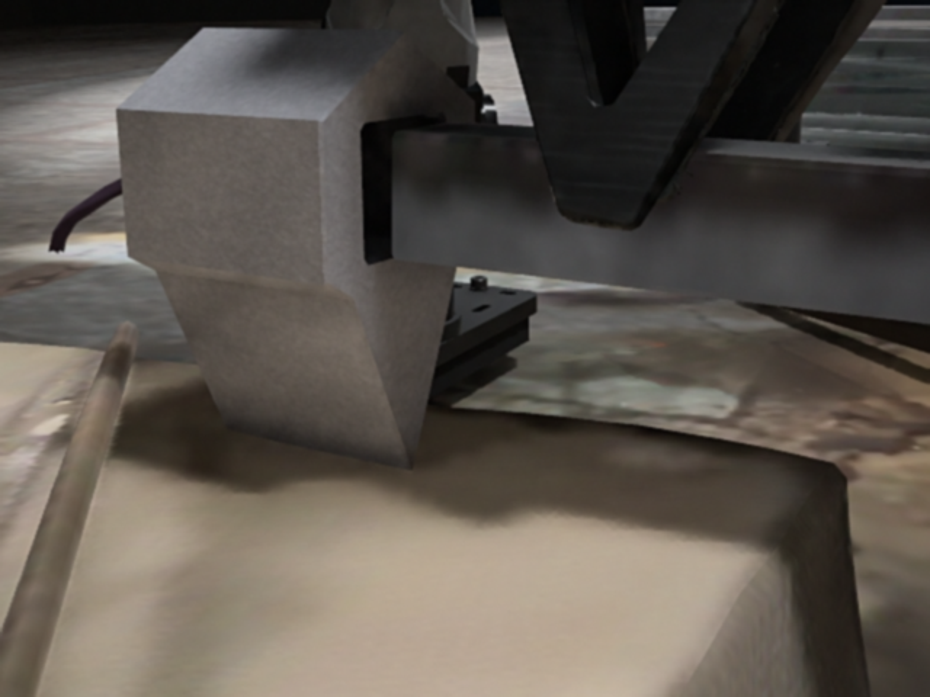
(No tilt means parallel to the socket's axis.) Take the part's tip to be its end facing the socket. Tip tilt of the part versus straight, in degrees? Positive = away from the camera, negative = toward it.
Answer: -6°
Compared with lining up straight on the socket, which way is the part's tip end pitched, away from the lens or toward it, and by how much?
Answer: Toward the lens, 6°
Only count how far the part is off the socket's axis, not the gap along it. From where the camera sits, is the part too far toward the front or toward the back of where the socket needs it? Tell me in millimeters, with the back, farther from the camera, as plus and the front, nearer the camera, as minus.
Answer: +2.7 mm
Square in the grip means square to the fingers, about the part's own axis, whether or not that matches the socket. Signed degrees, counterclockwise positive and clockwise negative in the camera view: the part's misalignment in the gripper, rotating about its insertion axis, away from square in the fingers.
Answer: 21°
